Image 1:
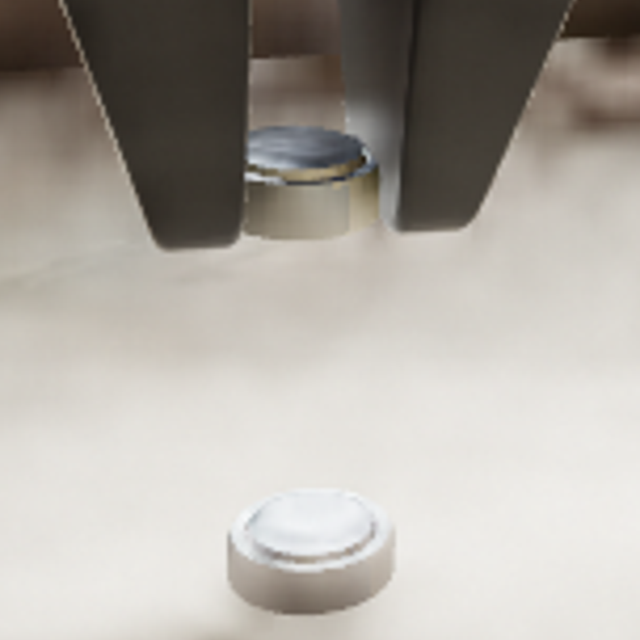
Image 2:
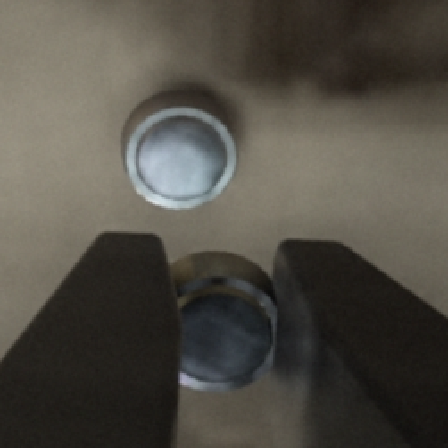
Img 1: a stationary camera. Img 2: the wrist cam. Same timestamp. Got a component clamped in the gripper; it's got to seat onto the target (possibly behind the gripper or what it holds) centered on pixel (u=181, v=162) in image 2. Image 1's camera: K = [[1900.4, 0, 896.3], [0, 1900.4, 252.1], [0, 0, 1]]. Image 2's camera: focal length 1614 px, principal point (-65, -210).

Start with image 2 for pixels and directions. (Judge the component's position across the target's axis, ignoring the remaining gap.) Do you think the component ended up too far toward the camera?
No
